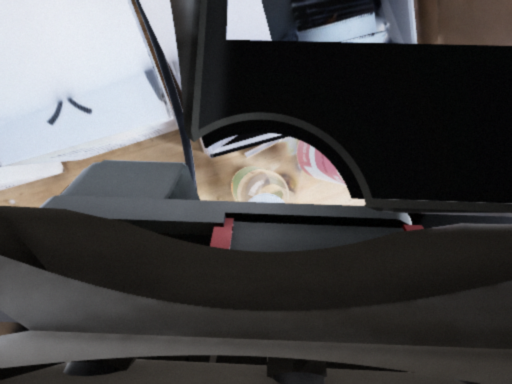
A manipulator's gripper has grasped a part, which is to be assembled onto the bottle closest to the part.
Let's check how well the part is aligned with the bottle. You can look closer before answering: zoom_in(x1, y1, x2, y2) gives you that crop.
zoom_in(200, 150, 320, 270)
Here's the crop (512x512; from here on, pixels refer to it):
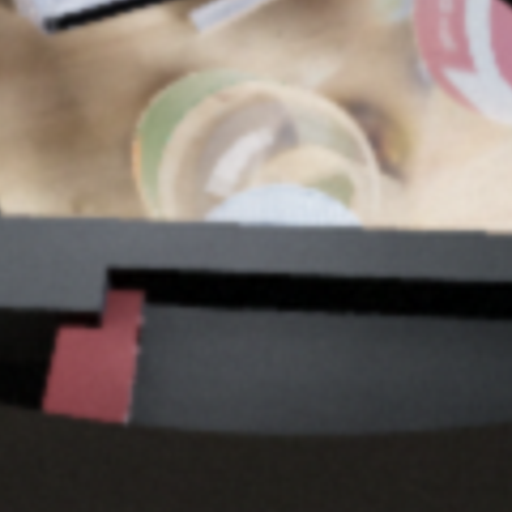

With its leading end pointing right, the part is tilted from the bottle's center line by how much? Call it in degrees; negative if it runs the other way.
15.7

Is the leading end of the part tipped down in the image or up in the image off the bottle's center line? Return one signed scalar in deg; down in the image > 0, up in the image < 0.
-1.6

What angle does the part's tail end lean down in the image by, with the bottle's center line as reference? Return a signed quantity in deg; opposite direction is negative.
1.6

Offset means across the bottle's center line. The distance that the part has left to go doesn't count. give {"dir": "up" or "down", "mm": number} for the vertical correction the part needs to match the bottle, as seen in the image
{"dir": "up", "mm": 4}

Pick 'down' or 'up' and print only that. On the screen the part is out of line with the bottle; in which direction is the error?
down
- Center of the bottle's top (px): (343, 237)
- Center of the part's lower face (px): (280, 282)
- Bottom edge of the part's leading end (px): (279, 376)
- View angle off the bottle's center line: 24.7°
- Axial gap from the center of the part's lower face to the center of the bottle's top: 9 mm
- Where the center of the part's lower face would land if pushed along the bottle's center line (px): (265, 267)
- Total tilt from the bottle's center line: 15.8°
